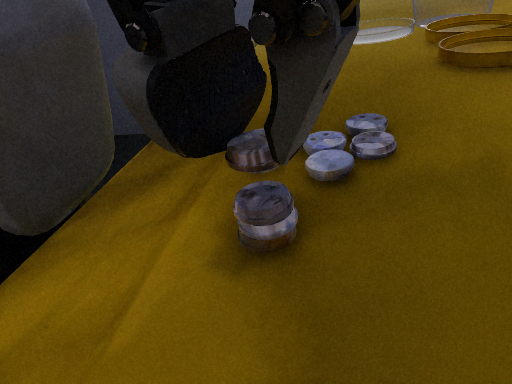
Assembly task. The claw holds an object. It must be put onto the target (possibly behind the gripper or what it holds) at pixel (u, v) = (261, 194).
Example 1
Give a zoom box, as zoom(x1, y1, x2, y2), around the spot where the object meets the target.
zoom(200, 110, 340, 250)
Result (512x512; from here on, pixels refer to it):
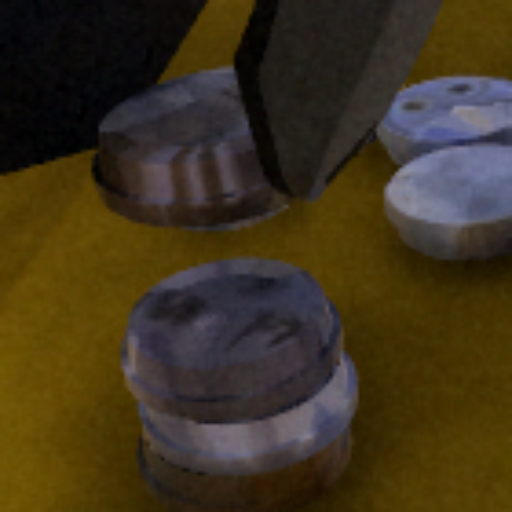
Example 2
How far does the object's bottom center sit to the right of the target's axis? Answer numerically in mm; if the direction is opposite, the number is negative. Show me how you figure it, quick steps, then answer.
Bottom at [219, 169], target at [224, 309]
Gap along the axis ≈ 20.0 mm
Pushed straight on, it lands at [249, 328]
Its miss has a component of 21.2 px to the right
Scale that way ≈ 8.84 px/mm
Offset = 21.2 / 8.84 = 2.4 mm
So: 2.4
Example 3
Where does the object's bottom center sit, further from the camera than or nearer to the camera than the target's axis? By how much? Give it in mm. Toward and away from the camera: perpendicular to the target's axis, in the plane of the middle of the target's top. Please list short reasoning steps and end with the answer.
Bottom at [219, 169], target at [224, 309]
Gap along the axis ≈ 20.0 mm
Pushed straight on, it lands at [249, 328]
Its miss has a component of 23.3 px nearer to the camera
Scale that way ≈ 4.69 px/mm
Offset = 23.3 / 4.69 = 5.0 mm
So: Nearer, 5.0 mm
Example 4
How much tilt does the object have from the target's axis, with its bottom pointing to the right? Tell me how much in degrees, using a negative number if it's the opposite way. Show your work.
Bottom at [219, 169]
10 mm back along its center line: [202, 80]
If it were straight, that would be at [203, 80]
The difference has a component of 1.0 px to the left
At about 9.98 px/mm, that's 1.0 / 9.98 = 0.1 mm
Its back end leans asin(0.1 / 10) = 1° that way, so its bottom points to the right
So: 1
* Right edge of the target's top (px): [324, 290]
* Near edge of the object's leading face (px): [231, 226]
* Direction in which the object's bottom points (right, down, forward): [0.18, 0.84, 0.51]
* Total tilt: 1 deg
